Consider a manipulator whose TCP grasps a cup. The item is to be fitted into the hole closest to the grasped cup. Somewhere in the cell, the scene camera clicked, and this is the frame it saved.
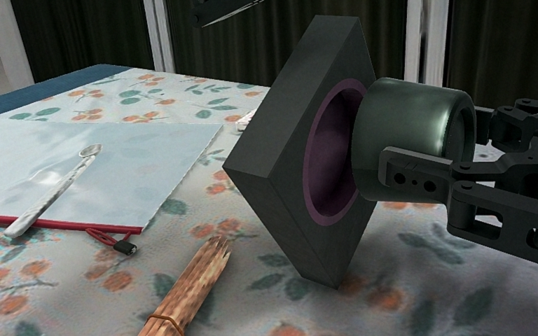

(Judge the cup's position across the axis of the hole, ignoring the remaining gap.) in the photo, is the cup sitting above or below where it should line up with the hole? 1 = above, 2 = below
1
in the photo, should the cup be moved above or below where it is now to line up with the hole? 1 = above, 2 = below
2
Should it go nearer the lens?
Yes
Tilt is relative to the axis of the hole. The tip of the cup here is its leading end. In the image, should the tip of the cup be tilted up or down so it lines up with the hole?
up
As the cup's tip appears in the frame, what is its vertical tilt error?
Tip tilted down
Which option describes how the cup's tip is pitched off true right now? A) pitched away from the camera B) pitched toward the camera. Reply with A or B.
A
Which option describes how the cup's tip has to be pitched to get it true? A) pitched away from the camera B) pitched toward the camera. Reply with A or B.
B
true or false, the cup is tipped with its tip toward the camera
false
